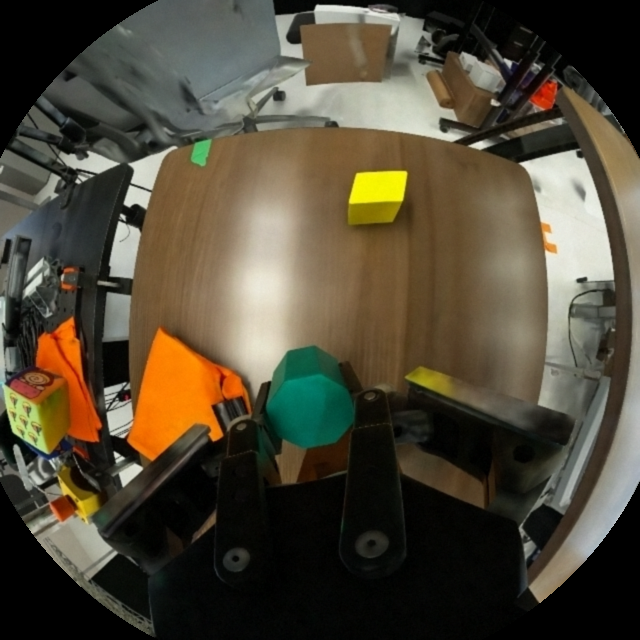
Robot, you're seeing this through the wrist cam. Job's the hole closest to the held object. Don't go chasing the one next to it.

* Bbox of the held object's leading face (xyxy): [299, 401, 339, 449]
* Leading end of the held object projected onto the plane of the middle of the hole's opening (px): x=333, y=479
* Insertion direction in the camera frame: [0.24, 0.97, -0.04]
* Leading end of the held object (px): x=316, y=422
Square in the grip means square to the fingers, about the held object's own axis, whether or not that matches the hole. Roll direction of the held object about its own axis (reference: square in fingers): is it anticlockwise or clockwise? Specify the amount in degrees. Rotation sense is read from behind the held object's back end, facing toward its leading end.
Anticlockwise, 1 degree
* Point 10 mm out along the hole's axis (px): x=338, y=464
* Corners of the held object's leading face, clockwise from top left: x=299, y=407, x=329, y=401, x=339, y=442, x=300, y=449
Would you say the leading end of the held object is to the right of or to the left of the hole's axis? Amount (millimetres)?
Left, 6 mm
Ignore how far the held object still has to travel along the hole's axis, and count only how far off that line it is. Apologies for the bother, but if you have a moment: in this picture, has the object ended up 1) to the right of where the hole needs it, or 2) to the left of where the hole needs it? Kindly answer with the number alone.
2
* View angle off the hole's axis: 55 degrees
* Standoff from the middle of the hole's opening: 39 mm
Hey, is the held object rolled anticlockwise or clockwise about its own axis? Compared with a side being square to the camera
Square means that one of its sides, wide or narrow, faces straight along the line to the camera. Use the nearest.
Clockwise
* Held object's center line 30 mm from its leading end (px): x=304, y=374
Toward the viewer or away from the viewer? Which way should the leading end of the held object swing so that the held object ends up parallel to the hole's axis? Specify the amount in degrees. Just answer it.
Toward, 15 degrees
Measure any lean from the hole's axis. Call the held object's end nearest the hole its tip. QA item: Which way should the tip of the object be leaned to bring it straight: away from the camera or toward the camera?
The tip should be leaned 15° toward the camera.
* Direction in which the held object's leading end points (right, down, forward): [0.19, 0.96, 0.22]
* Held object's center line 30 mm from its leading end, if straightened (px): x=302, y=370
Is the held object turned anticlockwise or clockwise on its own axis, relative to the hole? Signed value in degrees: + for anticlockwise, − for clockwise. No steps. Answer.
8
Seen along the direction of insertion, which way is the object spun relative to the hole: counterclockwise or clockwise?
It's spun counterclockwise.
